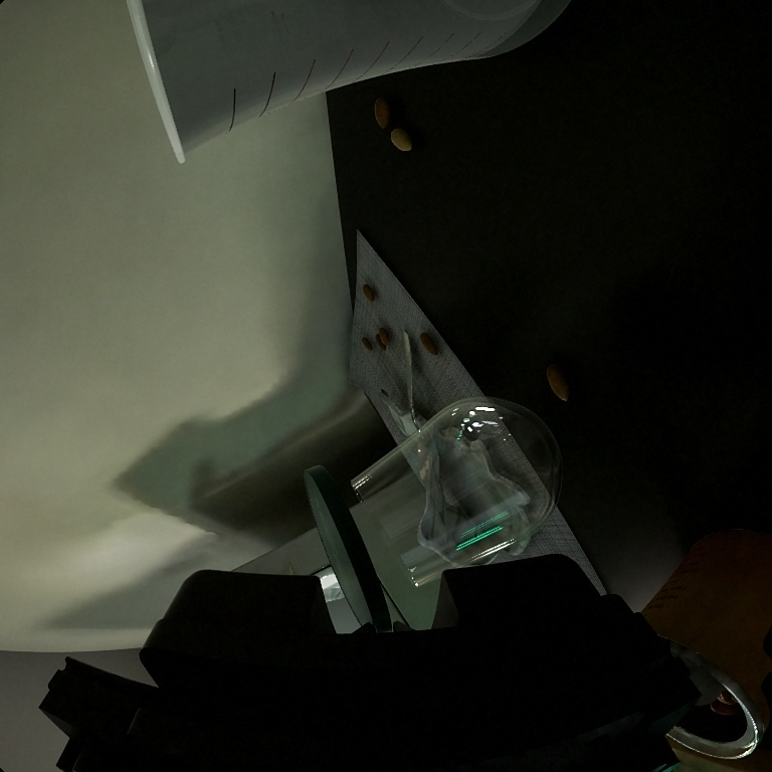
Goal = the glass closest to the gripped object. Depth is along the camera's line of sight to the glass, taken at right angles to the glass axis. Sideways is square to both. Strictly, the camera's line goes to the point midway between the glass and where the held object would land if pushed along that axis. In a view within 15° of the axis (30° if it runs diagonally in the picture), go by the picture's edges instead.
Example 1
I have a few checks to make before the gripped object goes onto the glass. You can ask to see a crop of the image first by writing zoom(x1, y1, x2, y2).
zoom(210, 430, 490, 710)
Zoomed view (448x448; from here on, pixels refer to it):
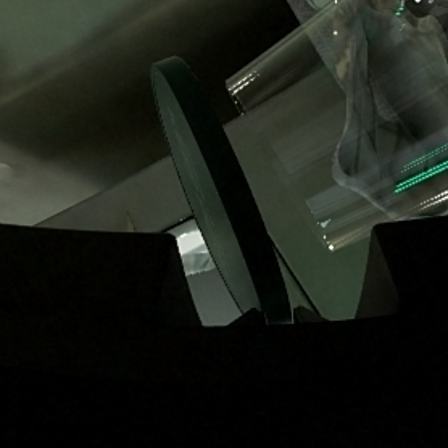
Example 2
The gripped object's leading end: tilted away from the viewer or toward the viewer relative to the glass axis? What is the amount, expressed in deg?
away, 11 deg
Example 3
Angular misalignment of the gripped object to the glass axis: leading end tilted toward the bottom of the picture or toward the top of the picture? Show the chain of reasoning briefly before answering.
Leading end at (224,197)
10 mm back along its center line: (192,209)
If it were straight, that would be at (194,213)
The difference has a component of 5.2 px toward the top of the picture
At about 3.44 px/mm, that's 5.2 / 3.44 = 1.5 mm
Its tail end leans asin(1.5 / 10) = 9° that way, so its leading end points toward the bottom of the picture
Final answer: down
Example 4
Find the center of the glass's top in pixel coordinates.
(275,168)
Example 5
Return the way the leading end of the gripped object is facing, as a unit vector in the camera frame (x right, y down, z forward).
[0.90, -0.25, 0.37]
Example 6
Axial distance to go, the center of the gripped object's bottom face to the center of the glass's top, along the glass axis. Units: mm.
18.6 mm
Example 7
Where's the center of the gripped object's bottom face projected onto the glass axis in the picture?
(228,195)
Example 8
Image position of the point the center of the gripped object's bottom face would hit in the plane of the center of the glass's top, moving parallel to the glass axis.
(279,165)
